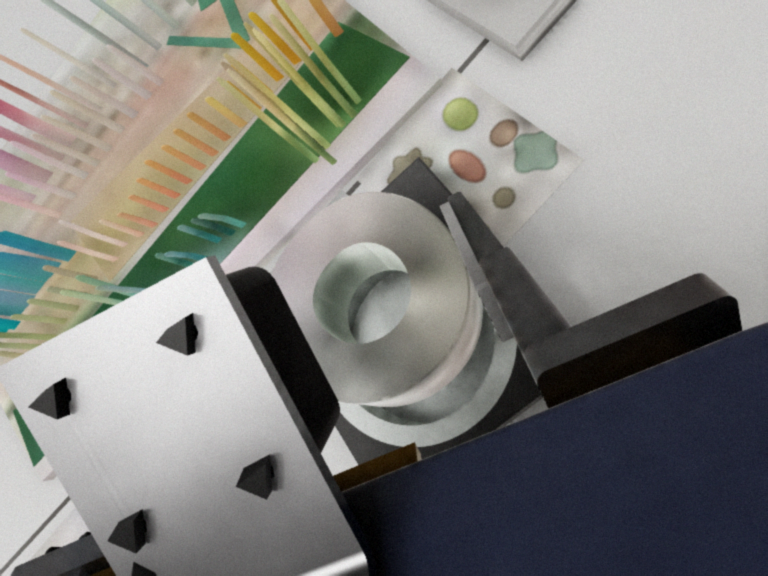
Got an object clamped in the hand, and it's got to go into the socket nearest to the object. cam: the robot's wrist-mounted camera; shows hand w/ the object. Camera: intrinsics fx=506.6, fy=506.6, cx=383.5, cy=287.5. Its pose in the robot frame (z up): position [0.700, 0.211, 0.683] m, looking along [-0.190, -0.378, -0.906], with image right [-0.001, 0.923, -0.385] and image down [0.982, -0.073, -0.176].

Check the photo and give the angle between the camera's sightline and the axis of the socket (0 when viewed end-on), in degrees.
21 degrees
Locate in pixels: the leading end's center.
(389, 312)
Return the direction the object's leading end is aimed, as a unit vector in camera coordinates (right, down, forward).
[0.31, 0.25, 0.92]
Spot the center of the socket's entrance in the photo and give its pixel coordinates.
(408, 336)
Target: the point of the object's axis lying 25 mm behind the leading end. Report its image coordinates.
(365, 295)
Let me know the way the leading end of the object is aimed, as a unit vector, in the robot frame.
[0.08, -0.08, -0.99]
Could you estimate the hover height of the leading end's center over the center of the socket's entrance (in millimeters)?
20 mm
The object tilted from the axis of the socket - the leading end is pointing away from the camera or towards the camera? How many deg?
Away, 3 degrees
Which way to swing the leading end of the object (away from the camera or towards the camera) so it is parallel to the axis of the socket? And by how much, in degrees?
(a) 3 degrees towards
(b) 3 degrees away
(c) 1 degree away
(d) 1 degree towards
a
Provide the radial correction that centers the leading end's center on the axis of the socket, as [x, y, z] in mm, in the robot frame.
[7.0, 0.0, 0.0]
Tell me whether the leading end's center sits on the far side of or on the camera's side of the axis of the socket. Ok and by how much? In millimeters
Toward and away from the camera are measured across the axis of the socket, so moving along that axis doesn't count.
Far side, 2 mm
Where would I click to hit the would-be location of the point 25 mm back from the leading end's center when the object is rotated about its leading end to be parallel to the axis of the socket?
(359, 301)
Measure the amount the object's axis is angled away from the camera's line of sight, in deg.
22 degrees
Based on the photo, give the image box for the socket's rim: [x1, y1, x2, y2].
[332, 253, 494, 424]
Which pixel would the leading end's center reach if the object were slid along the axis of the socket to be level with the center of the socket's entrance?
(408, 319)
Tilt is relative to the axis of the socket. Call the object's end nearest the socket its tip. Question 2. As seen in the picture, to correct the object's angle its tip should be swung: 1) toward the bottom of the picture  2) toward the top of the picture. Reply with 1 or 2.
2
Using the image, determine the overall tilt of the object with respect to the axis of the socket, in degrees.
6 degrees
